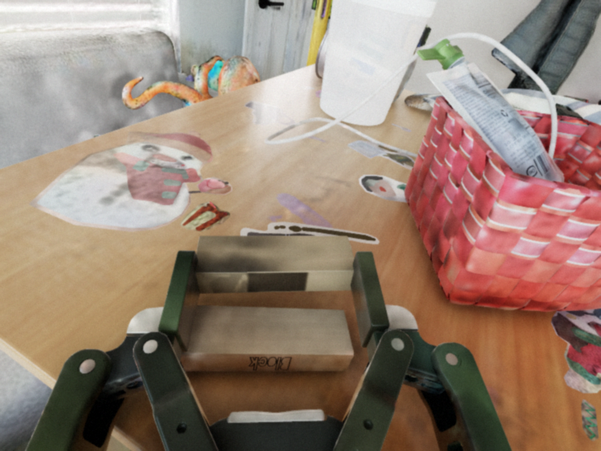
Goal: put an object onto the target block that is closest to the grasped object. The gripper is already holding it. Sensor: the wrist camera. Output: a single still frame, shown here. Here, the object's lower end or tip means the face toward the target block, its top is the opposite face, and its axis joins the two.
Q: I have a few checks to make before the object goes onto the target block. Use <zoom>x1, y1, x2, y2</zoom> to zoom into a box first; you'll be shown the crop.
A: <zoom>90, 100, 430, 440</zoom>
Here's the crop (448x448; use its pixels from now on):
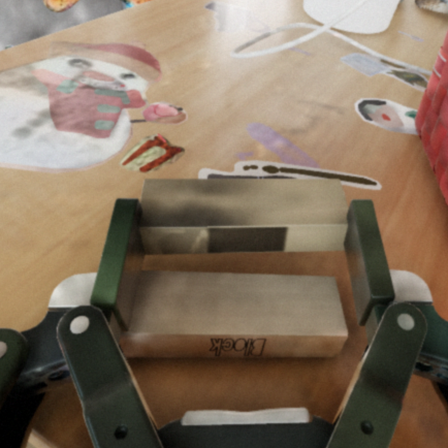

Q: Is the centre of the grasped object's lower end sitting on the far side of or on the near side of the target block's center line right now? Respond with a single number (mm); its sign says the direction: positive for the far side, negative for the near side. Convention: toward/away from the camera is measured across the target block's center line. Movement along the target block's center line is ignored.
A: 28.3

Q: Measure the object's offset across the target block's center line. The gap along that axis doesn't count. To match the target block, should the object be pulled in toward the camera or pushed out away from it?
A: Pulled in

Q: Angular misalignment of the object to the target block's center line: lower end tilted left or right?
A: right

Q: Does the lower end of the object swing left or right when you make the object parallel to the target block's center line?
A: left

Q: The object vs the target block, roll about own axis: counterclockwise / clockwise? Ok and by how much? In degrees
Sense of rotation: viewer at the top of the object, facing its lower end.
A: counterclockwise, 1 degree

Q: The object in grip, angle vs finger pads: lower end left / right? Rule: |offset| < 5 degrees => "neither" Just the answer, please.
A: neither

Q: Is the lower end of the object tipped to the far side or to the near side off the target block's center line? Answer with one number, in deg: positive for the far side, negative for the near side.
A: 2

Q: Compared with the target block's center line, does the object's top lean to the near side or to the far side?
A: near side

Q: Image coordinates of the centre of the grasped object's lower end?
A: [244, 228]

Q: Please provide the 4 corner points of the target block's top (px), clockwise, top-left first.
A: [128, 267], [335, 275], [350, 336], [115, 334]

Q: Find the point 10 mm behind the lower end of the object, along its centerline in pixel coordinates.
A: [246, 209]

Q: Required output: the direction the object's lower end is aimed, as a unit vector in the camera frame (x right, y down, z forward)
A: [-0.09, 0.76, 0.64]

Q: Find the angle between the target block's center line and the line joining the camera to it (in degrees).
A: 35 degrees

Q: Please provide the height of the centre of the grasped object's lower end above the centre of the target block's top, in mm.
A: 6.2 mm

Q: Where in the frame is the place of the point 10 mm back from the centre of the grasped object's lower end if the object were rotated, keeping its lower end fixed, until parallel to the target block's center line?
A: [248, 209]

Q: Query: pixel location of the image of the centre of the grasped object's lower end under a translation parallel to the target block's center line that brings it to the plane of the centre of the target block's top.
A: [242, 239]
